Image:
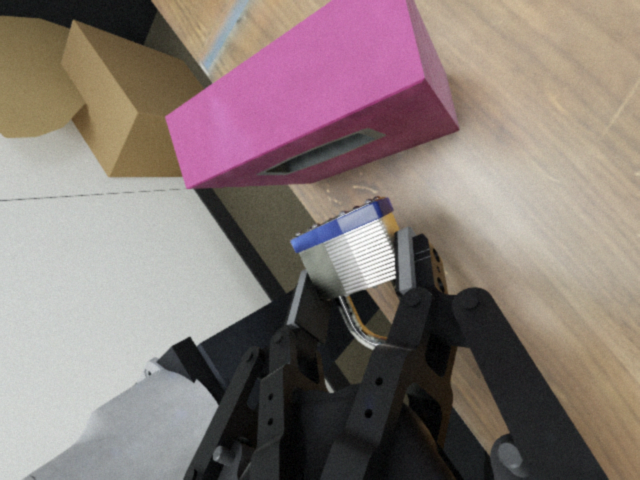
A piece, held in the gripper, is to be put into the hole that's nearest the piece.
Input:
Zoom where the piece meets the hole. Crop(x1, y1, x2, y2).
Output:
crop(180, 100, 470, 390)
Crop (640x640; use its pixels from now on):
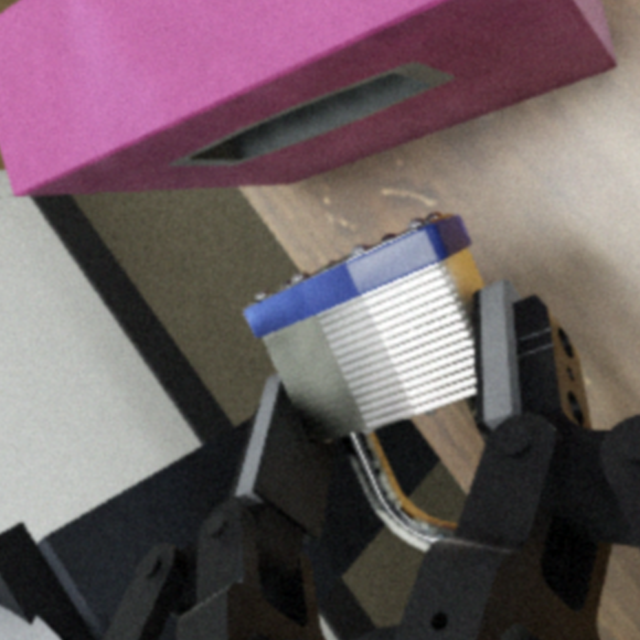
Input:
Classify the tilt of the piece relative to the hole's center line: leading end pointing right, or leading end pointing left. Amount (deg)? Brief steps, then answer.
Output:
Leading end at (343, 253)
50 mm back along its center line: (430, 450)
If it were straight, that would be at (398, 459)
The difference has a component of 32.5 px right
At about 4.3 px/mm, that's 32.5 / 4.3 = 7.6 mm
Its back end leans asin(7.6 / 50) = 9° that way, so its leading end points left
Final answer: Left, 9°
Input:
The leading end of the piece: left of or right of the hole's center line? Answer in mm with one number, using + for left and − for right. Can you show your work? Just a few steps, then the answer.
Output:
Leading end at (343, 253), hole at (306, 123)
Gap along the axis ≈ 31.8 mm
Pushed straight in, it lands at (306, 118)
Its miss has a component of 1.4 px right
Scale that way ≈ 4.33 px/mm
Offset = 1.4 / 4.33 = 0.3 mm
Final answer: -0.3
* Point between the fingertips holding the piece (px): (398, 365)
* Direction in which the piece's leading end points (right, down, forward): [-0.41, -0.91, -0.02]
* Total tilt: 9°
